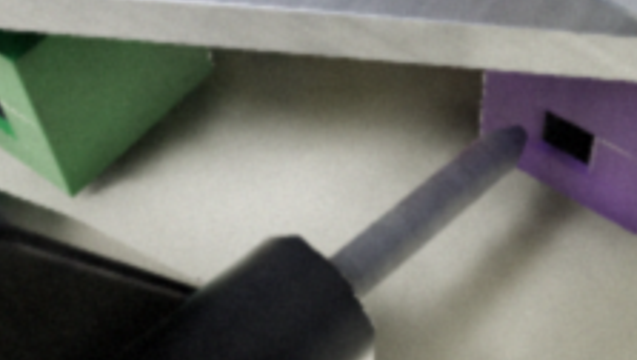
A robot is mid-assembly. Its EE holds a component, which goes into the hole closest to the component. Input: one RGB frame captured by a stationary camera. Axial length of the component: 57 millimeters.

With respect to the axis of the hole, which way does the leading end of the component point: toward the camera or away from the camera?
away
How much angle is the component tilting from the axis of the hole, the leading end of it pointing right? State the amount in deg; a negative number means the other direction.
9
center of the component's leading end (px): (522, 131)
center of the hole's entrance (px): (565, 140)
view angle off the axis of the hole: 57°
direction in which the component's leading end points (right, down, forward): [0.67, -0.45, 0.59]
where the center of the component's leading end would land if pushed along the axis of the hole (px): (540, 108)
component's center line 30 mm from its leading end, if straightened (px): (351, 347)
